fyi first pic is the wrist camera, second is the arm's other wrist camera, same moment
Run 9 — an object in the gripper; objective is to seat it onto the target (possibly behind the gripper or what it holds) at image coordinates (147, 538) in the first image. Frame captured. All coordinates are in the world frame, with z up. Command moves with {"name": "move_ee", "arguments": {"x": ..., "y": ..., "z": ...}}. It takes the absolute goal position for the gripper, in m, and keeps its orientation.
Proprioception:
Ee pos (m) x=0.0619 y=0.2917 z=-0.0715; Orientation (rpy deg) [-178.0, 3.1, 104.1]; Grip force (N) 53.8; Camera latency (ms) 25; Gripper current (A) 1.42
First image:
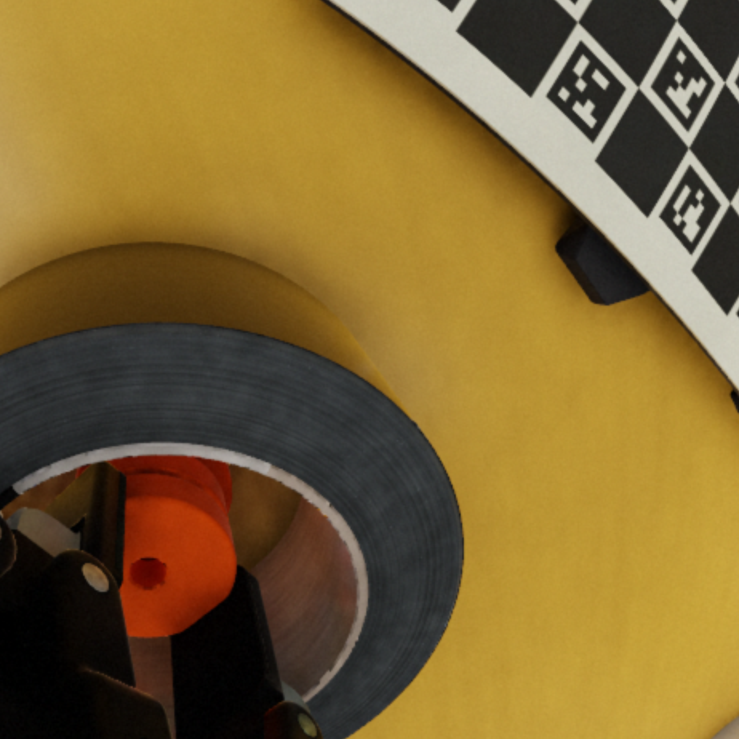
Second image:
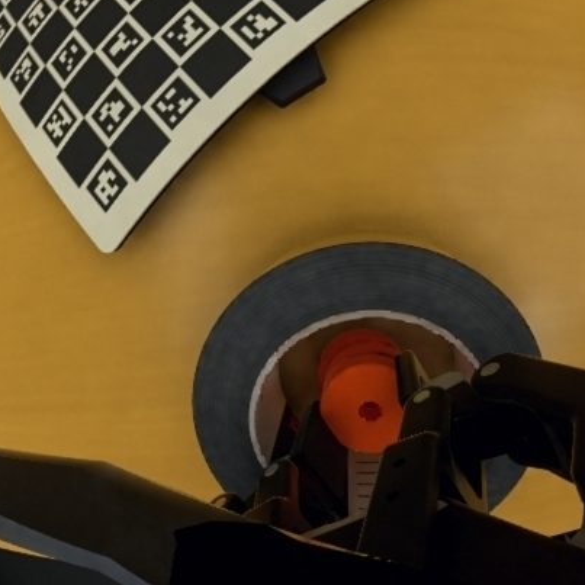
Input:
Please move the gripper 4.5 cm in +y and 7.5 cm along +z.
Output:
{"name": "move_ee", "arguments": {"x": 0.0619, "y": 0.3367, "z": 0.0035}}
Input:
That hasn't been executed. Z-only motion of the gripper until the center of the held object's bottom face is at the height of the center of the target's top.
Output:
{"name": "move_ee", "arguments": {"x": 0.0619, "y": 0.2917, "z": -0.0741}}
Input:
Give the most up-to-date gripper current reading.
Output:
1.42 A
